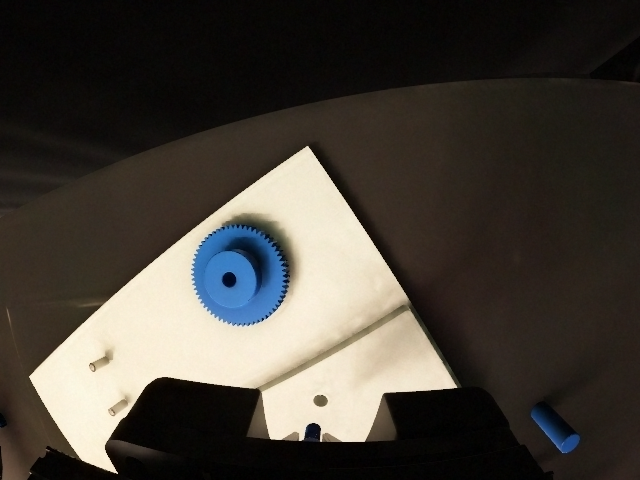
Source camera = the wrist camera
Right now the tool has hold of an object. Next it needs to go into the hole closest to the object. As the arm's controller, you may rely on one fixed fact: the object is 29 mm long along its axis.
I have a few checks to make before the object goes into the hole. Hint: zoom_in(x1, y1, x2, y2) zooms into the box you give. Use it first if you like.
zoom_in(280, 360, 380, 460)
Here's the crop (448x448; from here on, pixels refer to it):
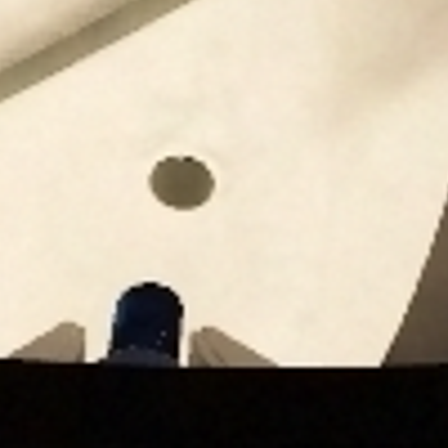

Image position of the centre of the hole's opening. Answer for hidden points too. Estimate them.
[181, 182]

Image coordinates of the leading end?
[149, 308]

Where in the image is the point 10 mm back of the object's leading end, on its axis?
[144, 348]

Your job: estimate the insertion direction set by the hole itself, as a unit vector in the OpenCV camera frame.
[0.12, -0.04, 0.99]

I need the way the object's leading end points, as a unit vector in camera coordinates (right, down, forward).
[0.04, 0.08, 1.00]

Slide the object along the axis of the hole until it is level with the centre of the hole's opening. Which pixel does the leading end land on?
[178, 192]

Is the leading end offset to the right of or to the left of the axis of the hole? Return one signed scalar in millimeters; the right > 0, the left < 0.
0

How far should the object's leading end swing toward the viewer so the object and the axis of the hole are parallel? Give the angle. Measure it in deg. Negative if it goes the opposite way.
+8

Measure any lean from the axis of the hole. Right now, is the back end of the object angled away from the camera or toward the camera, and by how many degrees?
Toward the camera, 8 degrees

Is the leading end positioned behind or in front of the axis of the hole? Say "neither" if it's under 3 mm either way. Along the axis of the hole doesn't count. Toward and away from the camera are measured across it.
neither

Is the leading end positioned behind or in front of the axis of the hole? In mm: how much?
2 mm behind
